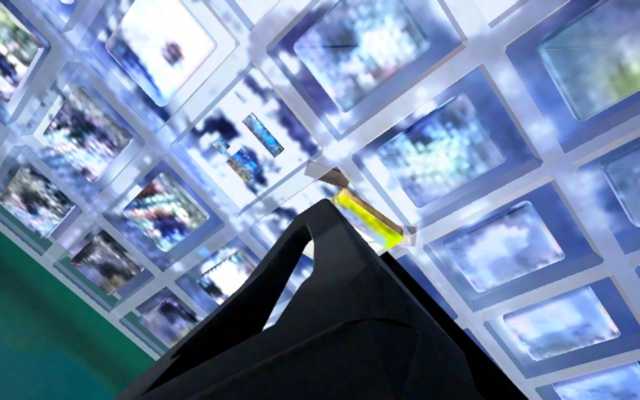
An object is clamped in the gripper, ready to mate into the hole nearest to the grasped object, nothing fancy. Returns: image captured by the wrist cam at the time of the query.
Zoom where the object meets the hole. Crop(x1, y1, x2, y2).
crop(180, 30, 550, 400)
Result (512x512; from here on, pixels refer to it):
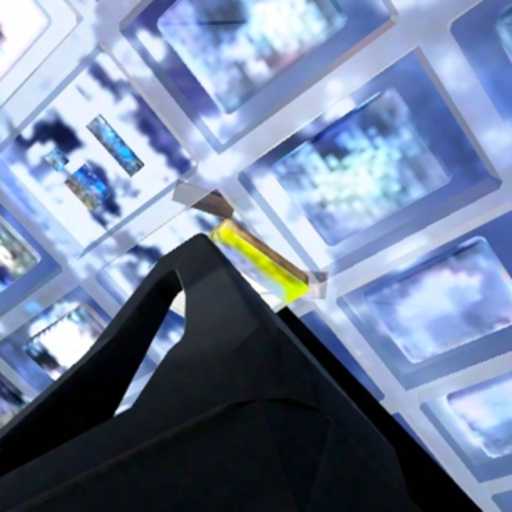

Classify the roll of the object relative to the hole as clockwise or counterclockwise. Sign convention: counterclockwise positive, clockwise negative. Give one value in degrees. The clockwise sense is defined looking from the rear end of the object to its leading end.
12

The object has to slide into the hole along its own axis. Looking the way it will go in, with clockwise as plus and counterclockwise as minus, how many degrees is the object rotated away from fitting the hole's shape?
-12°

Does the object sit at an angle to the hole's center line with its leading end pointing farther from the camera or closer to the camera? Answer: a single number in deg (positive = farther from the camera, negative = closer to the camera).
-11

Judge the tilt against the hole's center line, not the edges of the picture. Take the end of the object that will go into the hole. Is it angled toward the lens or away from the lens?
Toward the lens

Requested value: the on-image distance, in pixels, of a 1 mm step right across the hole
3.6

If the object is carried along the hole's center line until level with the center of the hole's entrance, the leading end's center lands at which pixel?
[231, 269]

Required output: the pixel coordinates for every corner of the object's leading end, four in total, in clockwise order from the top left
[154, 283], [227, 214], [312, 275], [229, 333]

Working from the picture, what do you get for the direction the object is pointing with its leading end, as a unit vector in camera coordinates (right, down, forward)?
[0.20, -0.62, 0.76]

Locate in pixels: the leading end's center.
[228, 280]

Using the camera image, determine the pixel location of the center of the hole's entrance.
[192, 284]

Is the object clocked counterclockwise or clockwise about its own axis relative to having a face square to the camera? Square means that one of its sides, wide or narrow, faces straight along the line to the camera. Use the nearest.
clockwise

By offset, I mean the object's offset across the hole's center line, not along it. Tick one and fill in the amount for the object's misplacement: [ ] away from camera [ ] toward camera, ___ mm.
Toward camera, 8.3 mm

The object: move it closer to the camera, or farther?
Farther

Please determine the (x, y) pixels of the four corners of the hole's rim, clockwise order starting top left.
[91, 275], [216, 187], [302, 293], [173, 361]
